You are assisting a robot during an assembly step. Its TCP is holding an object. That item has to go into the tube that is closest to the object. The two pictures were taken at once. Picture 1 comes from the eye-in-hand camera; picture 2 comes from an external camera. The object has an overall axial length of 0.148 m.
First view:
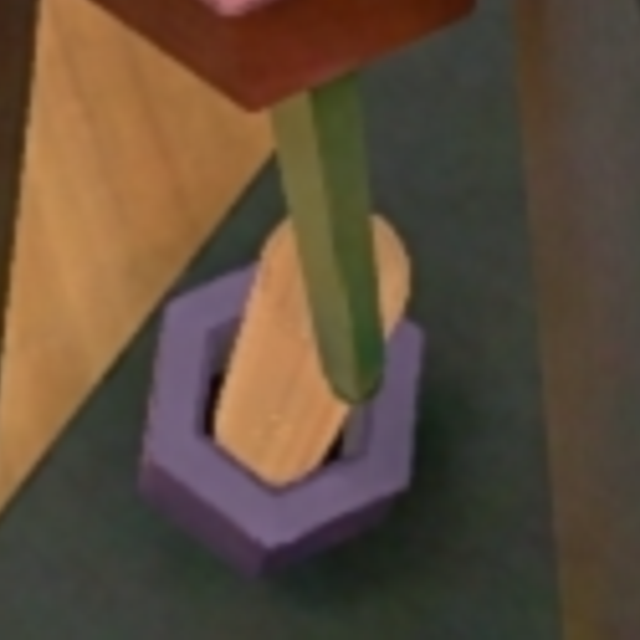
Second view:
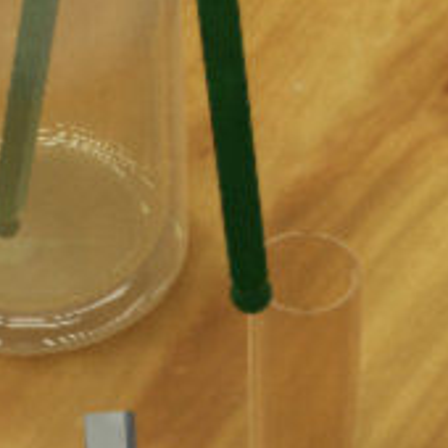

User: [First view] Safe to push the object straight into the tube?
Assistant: No. Swing the object's upper end 7° to the right, pivoting on its lower end. Shift the object 8.9 mm toward the top of the picture. Then slide it straight in.
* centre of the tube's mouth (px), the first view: [334, 276]
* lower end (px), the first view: [356, 381]
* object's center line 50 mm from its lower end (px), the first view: [335, 246]
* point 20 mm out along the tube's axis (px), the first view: [357, 221]
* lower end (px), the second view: [252, 308]
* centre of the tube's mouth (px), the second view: [305, 272]
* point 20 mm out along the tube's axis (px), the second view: [308, 141]
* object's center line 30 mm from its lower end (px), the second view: [227, 86]
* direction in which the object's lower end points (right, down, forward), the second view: [0.08, 0.76, 0.65]
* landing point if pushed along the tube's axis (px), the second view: [252, 321]
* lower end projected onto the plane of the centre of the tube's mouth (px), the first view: [354, 386]
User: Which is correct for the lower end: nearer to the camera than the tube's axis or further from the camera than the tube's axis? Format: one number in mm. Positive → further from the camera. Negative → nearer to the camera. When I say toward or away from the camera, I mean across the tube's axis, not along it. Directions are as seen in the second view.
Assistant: -7.1
